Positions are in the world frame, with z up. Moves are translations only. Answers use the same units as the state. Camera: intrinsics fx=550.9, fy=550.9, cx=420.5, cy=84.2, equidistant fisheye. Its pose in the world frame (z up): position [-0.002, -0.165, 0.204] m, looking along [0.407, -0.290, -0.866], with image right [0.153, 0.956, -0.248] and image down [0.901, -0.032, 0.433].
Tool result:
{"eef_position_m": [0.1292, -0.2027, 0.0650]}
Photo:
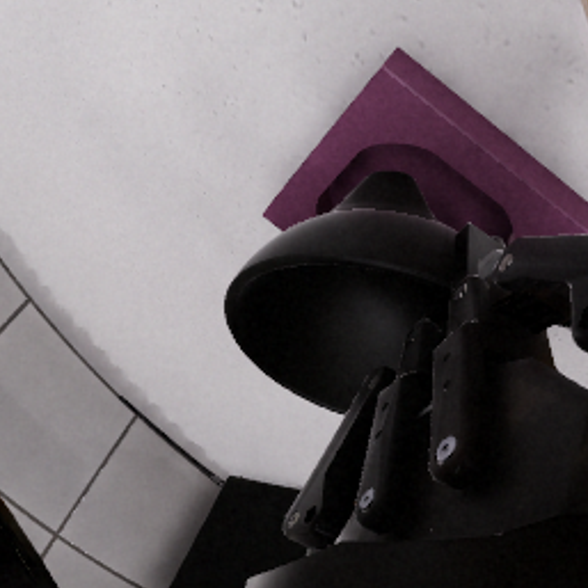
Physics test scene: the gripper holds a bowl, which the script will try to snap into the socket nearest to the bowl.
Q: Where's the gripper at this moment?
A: [0.1292, -0.2027, 0.0650]
